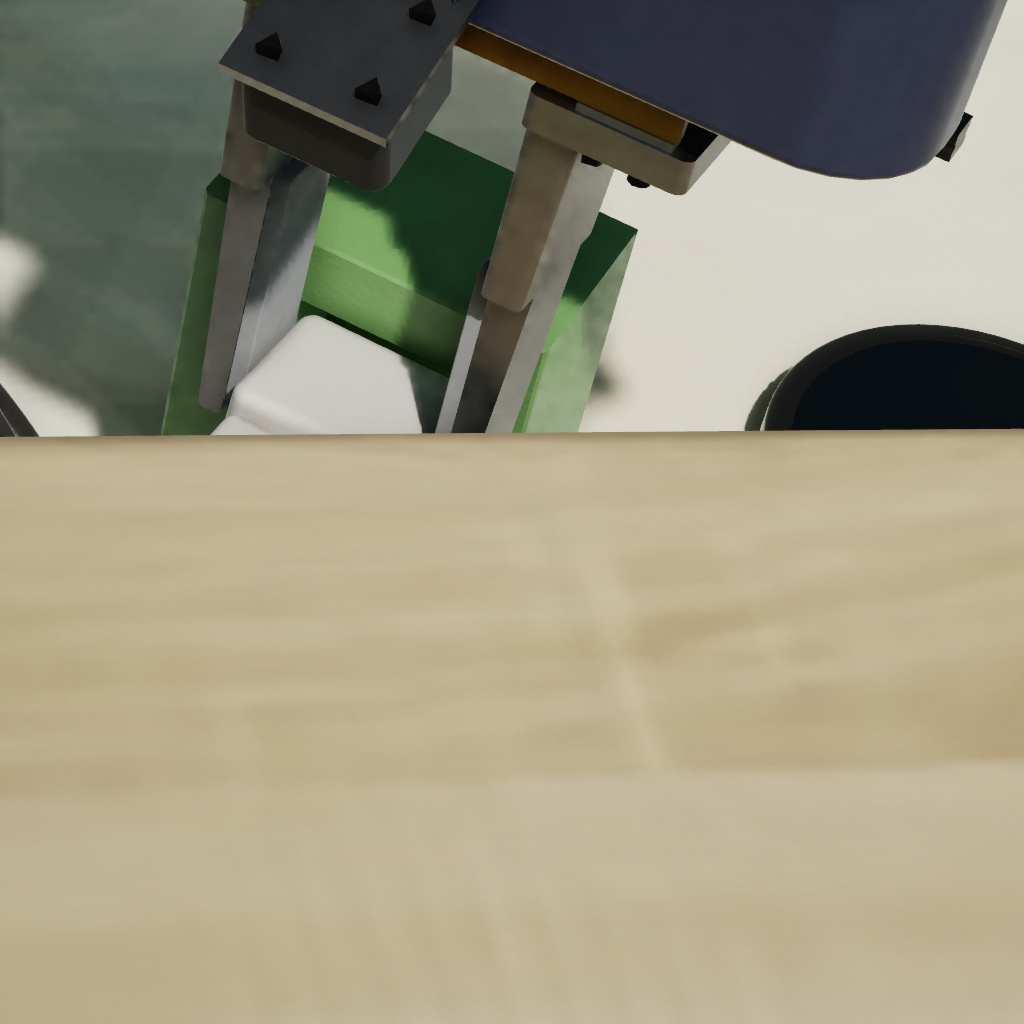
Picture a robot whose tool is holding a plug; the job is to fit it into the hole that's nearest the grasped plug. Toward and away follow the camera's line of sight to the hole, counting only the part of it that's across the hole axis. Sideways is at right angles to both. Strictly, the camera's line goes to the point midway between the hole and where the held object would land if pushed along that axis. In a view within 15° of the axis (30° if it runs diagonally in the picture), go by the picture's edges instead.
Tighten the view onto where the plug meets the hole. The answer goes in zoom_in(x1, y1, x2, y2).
zoom_in(200, 180, 580, 560)
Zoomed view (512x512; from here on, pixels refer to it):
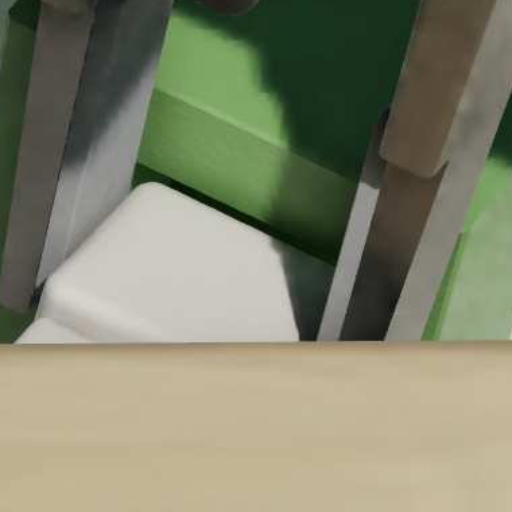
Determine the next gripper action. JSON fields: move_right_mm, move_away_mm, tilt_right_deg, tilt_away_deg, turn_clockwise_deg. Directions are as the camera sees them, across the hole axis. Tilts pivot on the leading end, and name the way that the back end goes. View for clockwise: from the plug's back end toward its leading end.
{"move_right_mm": -1.2, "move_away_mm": 3.5, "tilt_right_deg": 1, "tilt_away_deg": 6, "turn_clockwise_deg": -1}
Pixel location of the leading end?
(240, 294)
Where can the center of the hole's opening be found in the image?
(232, 288)
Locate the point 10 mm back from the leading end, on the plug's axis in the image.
(207, 332)
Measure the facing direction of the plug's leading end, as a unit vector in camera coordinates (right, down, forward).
[0.38, -0.51, 0.77]
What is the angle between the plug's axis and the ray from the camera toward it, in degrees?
39°
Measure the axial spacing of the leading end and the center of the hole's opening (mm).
4 mm
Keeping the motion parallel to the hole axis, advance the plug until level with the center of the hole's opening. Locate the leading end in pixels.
(252, 278)
